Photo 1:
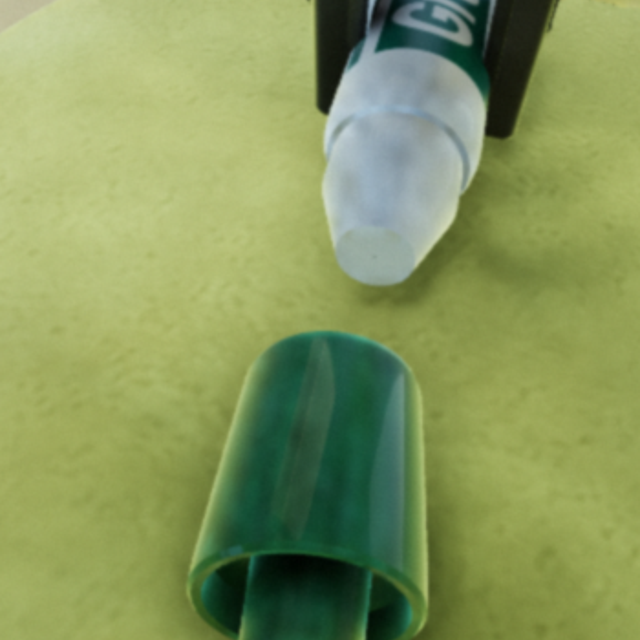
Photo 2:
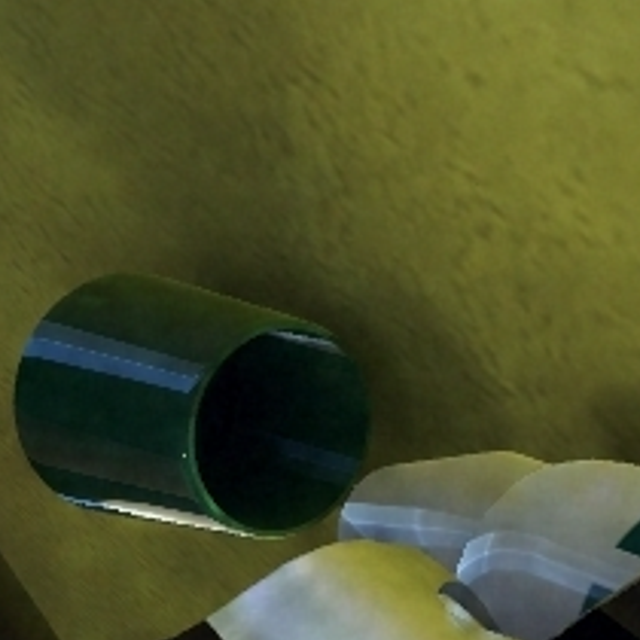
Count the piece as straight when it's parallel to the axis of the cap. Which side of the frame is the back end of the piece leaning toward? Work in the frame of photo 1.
Right

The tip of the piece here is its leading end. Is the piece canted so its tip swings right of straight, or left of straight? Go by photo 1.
Left

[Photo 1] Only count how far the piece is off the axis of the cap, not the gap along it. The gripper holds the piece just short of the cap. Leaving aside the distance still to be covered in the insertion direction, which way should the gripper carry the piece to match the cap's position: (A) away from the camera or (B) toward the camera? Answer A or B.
A

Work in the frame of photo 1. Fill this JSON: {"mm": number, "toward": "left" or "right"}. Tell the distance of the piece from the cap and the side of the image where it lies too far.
{"mm": 2.5, "toward": "right"}
